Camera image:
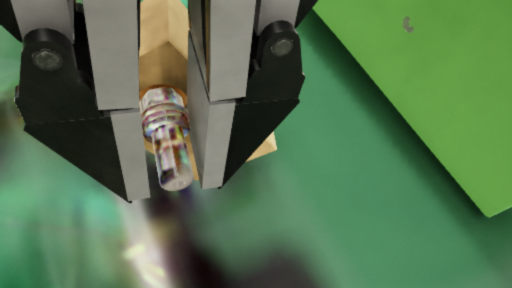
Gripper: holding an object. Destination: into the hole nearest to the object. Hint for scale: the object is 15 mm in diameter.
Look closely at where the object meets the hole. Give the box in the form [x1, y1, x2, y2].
[40, 0, 270, 230]
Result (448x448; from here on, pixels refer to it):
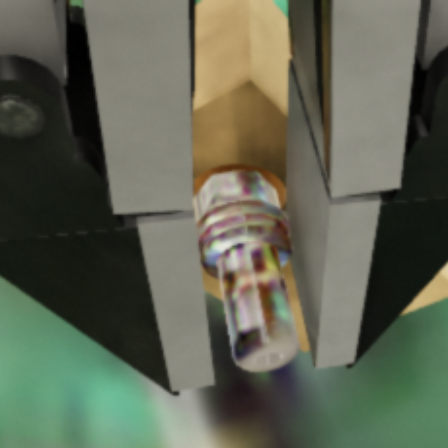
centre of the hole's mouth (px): (239, 195)
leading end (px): (234, 191)
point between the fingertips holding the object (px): (252, 299)
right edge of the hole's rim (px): (286, 197)
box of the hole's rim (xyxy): [190, 163, 286, 224]
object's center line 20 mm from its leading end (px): (255, 295)
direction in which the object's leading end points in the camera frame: [-0.28, -0.84, 0.47]
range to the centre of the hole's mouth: 13.5 cm
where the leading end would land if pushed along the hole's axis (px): (234, 176)

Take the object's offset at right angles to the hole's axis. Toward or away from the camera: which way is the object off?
Toward the camera

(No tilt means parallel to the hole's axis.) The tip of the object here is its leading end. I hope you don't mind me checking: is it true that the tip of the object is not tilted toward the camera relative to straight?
No

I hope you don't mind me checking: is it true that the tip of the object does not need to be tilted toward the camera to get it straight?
Yes

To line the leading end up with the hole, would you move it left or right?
right

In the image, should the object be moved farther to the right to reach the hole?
Yes

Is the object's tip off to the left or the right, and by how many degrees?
The left, 9°
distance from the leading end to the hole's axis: 5.2 mm
